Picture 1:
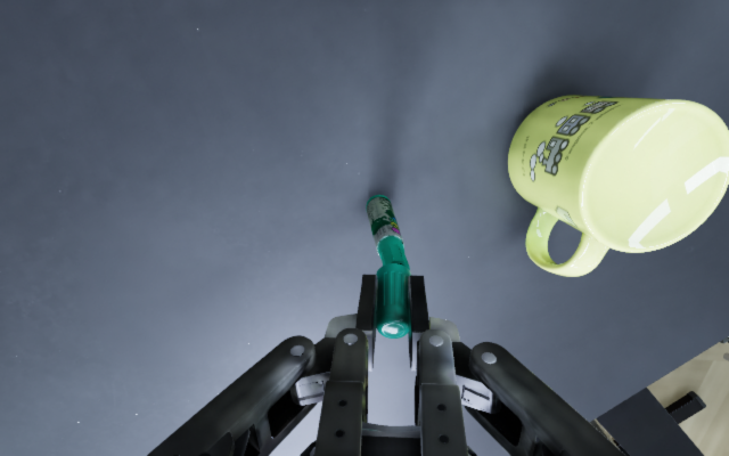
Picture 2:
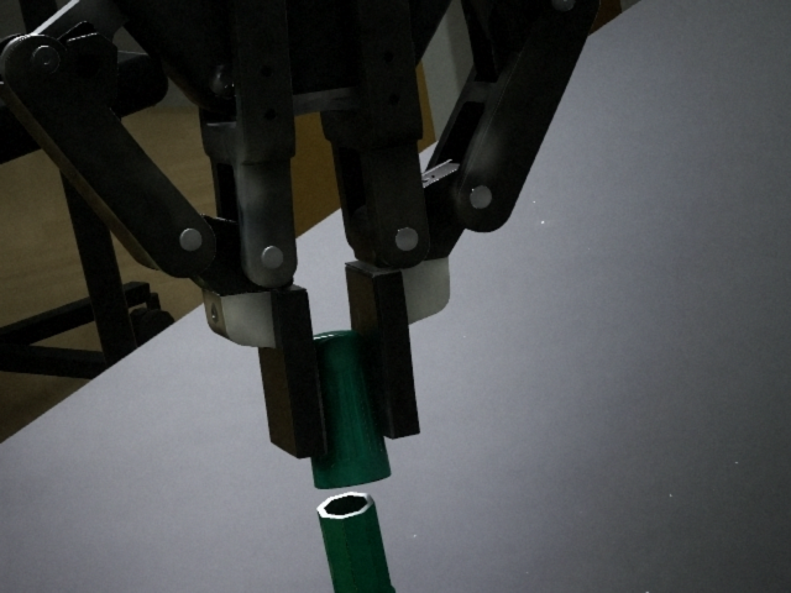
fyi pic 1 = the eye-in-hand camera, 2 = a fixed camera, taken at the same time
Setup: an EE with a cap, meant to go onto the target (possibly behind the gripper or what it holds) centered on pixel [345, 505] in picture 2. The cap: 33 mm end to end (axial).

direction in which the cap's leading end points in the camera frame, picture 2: [0.16, 0.99, 0.04]
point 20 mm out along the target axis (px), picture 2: (328, 423)

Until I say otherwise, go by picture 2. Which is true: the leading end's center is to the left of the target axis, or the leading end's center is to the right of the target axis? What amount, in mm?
2.6 mm right

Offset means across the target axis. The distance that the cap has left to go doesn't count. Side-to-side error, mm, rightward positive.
2.6 mm
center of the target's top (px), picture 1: (397, 271)
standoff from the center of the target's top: 5.1 mm

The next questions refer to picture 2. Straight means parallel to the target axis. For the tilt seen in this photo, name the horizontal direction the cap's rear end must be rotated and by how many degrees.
Left, 2°

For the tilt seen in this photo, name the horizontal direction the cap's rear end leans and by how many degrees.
Right, 2°
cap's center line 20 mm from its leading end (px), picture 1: (393, 306)
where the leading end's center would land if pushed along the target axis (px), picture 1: (392, 271)
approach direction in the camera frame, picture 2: [0.18, 0.93, 0.34]
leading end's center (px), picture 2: (352, 481)

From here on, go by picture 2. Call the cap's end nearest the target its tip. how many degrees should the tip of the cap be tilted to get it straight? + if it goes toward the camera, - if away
-17°

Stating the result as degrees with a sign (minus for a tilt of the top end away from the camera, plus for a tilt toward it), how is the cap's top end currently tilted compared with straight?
-17°
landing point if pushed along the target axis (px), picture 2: (356, 502)
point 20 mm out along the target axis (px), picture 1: (403, 291)
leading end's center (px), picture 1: (393, 276)
